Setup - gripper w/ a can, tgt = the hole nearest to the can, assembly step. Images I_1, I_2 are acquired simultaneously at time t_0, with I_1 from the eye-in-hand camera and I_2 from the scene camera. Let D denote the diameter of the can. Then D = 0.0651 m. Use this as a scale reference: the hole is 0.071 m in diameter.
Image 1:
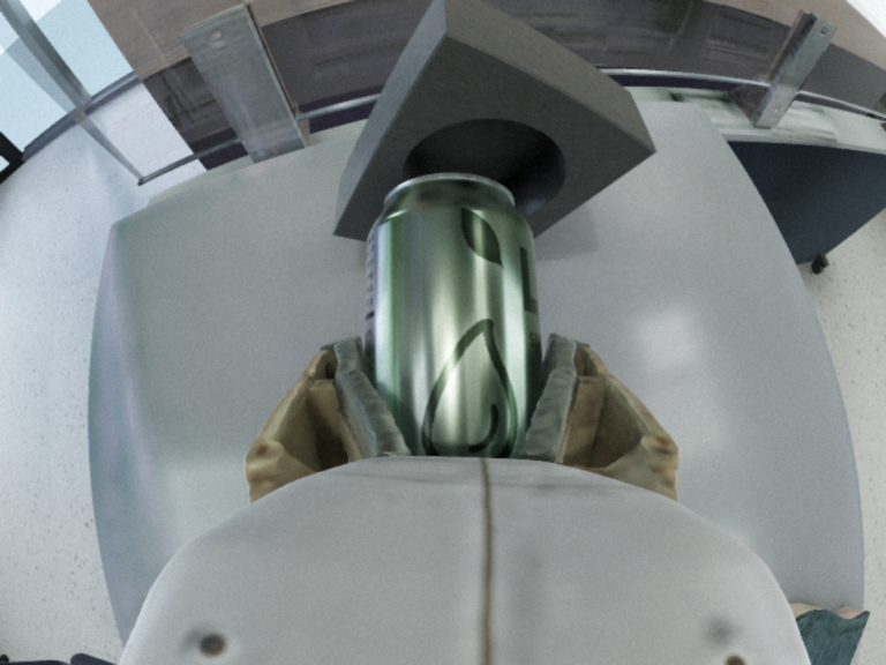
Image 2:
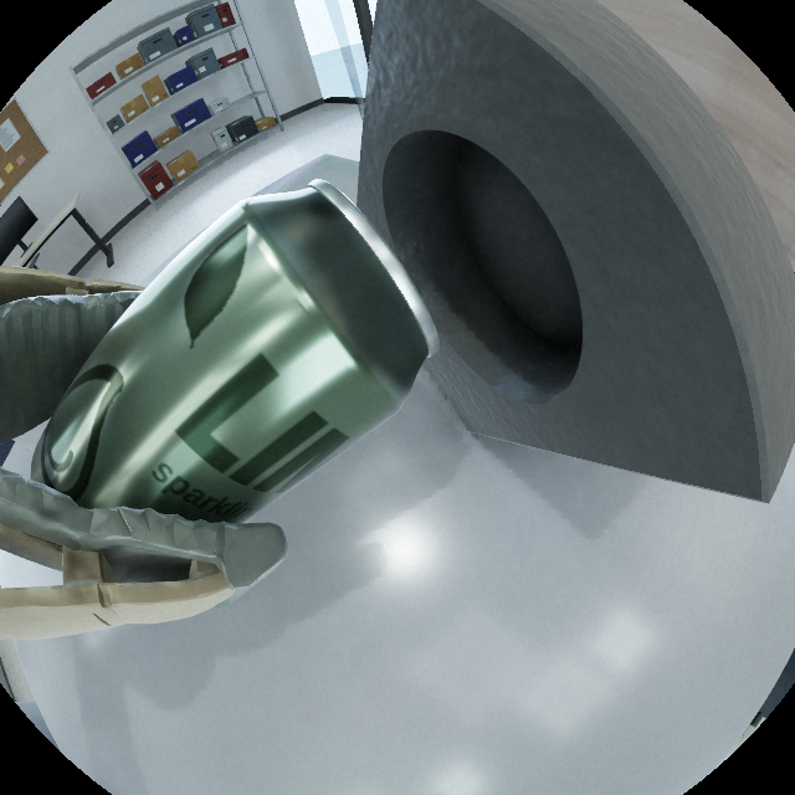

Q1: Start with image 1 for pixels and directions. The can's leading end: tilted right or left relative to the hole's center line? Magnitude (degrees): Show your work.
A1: Leading end at (448, 205)
50 mm back along its center line: (452, 326)
If it were straight, that would be at (452, 320)
The difference has a component of 1.3 px left
At about 2.74 px/mm, that's 1.3 / 2.74 = 0.5 mm
Its back end leans asin(0.5 / 50) = 1° that way, so its leading end points right
Answer: 1 degree right

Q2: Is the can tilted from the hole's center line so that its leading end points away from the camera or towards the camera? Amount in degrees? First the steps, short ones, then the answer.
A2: If it were straight, the can would be seen about 54° from end-on
It's seen about 63° from end-on
Its back end leans 63 - 54 = 9° away from the camera, so its leading end points towards the camera
Answer: 9 degrees towards

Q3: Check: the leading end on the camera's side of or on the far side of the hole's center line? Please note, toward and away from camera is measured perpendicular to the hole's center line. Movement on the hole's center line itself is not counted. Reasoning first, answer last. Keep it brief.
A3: Image 1: leading end at (448, 205), hole at (484, 179)
Image 2: leading end at (375, 266), hole at (461, 277)
Let g be the gap along the axis, d the offset away from image 1's camera, and s the offset to the right in image 1
s ≈ -15.7 mm
In image 1 it looks 9.5 mm out along the axis: 0.77 g + 0.64 d + 0.04 s = 9.5
In image 2 it looks -12.9 mm across the axis (down is positive): 0.66 d + 0.75 s = -12.9
Solving: g = 14.6 mm, d = -1.7 mm
Answer: camera's side

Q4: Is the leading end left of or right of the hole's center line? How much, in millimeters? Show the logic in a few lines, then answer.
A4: Leading end at (448, 205), hole at (484, 179)
Gap along the axis ≈ 14.6 mm
Pushed straight in, it lands at (448, 179)
Its miss has a component of 36.6 px left
Scale that way ≈ 2.33 px/mm
Offset = 36.6 / 2.33 = 15.7 mm
Answer: 15.7 mm left

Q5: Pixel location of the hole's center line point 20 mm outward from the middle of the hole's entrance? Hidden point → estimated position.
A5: (488, 217)

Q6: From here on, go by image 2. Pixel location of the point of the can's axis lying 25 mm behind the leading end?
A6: (294, 325)

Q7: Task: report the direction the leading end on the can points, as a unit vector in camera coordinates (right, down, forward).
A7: [0.81, -0.59, -0.02]

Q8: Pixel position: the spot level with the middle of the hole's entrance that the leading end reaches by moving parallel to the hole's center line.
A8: (423, 242)
